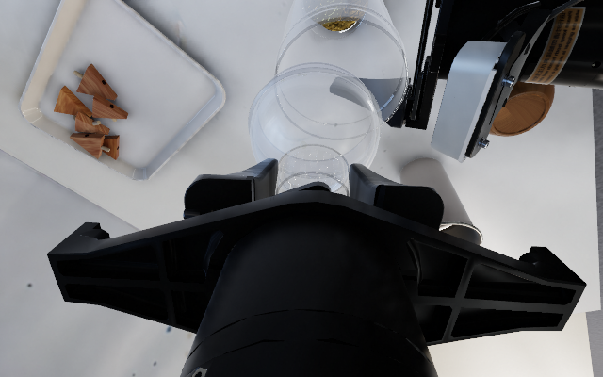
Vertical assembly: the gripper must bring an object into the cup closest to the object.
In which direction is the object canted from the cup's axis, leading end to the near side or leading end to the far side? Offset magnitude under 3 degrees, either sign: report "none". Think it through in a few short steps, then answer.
If it were straight, the object would be seen about 35° from end-on
It's seen about 34° from end-on
Its tail end leans 35 - 34 = 1° to the near side, so its leading end points to the far side
Final answer: none
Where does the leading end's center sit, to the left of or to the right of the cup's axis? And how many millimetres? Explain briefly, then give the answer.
Leading end at (314, 118), cup at (339, 88)
Gap along the axis ≈ 2.4 mm
Pushed straight in, it lands at (314, 116)
Its miss has a component of 25.3 px left
Scale that way ≈ 1.51 px/mm
Offset = 25.3 / 1.51 = 16.8 mm
Final answer: 16.8 mm left
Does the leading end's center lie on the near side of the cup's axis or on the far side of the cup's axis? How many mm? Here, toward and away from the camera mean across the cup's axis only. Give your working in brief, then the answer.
Leading end at (314, 118), cup at (339, 88)
Gap along the axis ≈ 2.4 mm
Pushed straight in, it lands at (314, 116)
Its miss has a component of 26.8 px to the far side
Scale that way ≈ 1.31 px/mm
Offset = 26.8 / 1.31 = 20.5 mm
Final answer: 20.5 mm to the far side
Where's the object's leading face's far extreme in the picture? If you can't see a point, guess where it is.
(316, 161)
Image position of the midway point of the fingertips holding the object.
(312, 180)
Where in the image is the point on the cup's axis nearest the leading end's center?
(340, 90)
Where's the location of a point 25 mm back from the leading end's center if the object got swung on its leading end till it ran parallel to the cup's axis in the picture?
(313, 141)
